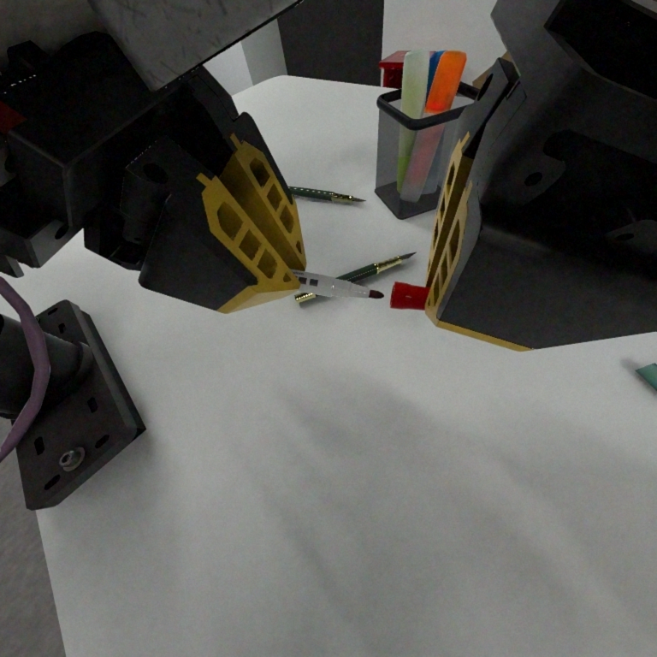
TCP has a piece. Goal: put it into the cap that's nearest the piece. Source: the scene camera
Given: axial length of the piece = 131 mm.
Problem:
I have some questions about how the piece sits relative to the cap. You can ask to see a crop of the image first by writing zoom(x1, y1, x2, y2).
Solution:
zoom(340, 260, 440, 360)
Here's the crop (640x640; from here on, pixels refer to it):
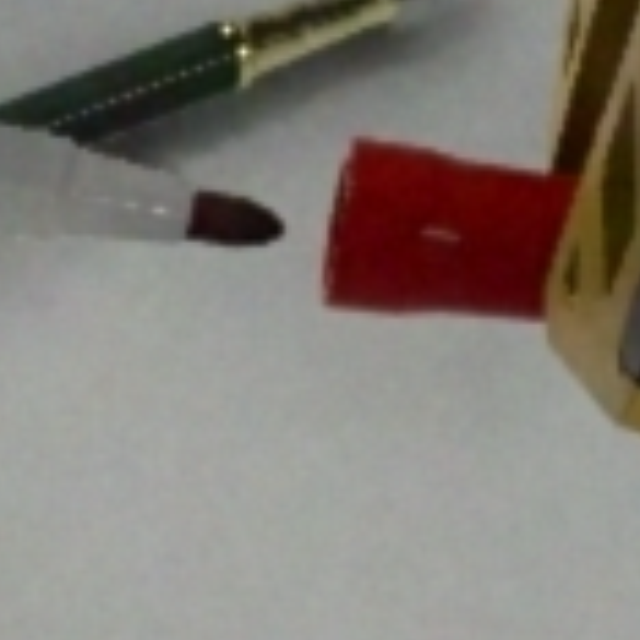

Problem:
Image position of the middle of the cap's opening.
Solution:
[335, 223]

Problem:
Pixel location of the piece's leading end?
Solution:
[285, 230]

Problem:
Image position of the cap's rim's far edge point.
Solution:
[330, 222]

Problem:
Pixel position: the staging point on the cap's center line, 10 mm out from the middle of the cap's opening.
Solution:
[211, 207]

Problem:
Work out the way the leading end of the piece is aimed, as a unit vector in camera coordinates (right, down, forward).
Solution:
[0.98, 0.19, -0.07]

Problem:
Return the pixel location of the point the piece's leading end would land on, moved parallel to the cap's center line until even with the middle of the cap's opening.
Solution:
[325, 235]

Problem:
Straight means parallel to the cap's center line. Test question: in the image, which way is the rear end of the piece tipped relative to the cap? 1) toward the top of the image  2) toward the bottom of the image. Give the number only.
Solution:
1

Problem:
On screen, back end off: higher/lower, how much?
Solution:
Higher, 3°

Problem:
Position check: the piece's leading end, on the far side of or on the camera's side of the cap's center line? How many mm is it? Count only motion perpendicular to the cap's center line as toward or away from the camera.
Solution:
Unclear from this view: somewhere between 3.0 mm to the far side and 29.0 mm to the far side. A closer look or another angle would help.

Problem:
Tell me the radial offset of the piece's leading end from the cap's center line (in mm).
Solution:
9.4 mm
